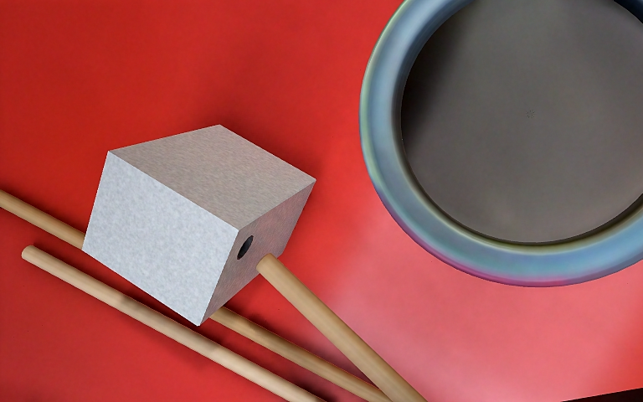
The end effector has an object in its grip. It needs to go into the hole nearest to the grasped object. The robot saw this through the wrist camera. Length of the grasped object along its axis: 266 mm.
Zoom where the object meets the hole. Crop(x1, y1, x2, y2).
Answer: crop(220, 200, 350, 330)
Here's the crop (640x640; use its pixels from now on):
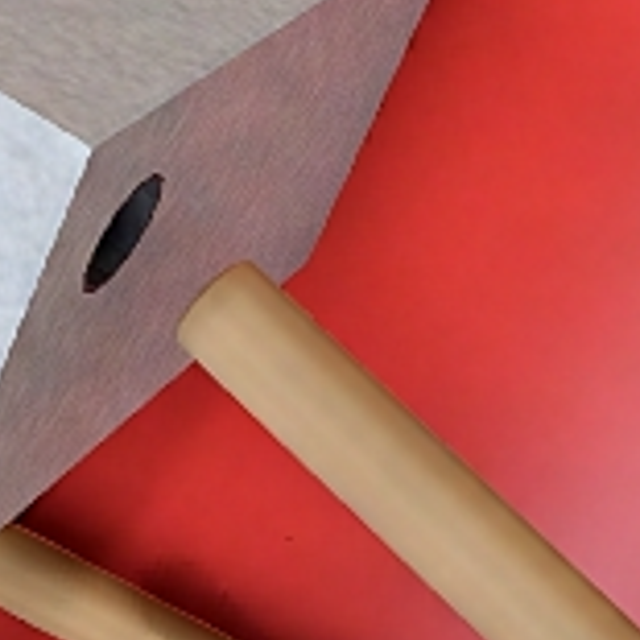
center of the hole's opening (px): (123, 233)
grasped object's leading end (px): (211, 297)
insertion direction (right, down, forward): [-0.85, -0.49, 0.18]
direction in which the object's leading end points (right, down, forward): [-0.73, -0.64, 0.24]
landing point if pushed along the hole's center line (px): (135, 250)

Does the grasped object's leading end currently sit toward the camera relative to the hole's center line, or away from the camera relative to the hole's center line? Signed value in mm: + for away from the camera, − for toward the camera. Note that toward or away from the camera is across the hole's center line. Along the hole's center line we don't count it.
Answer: +4.6

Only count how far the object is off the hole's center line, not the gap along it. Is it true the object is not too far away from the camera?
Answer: No

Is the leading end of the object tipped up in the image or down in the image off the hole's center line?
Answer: up

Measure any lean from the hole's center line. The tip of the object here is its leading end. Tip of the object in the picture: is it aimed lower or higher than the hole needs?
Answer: higher
